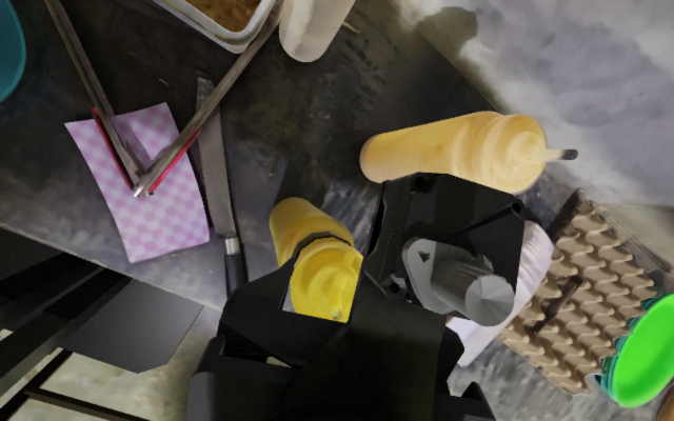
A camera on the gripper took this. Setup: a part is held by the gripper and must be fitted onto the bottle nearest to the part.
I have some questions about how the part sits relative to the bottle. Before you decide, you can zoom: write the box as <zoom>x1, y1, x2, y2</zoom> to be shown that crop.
<zoom>250, 220, 400, 370</zoom>
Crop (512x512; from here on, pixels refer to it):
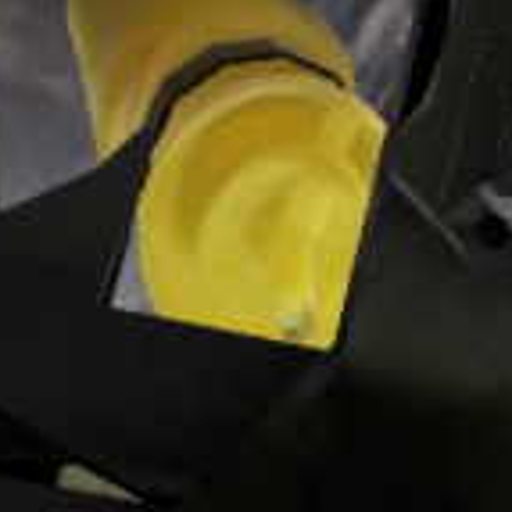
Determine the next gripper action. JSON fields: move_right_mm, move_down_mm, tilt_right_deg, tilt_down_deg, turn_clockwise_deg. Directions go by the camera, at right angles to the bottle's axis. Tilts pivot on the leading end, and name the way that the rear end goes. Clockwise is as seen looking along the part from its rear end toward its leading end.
{"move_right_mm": -0.5, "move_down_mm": -5.5, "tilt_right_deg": 10, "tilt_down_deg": 4, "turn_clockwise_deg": 0}
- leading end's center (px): [275, 207]
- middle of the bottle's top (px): [262, 167]
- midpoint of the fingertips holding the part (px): [282, 186]
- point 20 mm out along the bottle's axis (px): [287, 203]
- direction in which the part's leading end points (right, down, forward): [-0.09, -0.09, 0.99]
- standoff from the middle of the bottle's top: 0.009 m
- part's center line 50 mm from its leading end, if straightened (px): [356, 331]
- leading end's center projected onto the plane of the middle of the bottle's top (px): [265, 191]
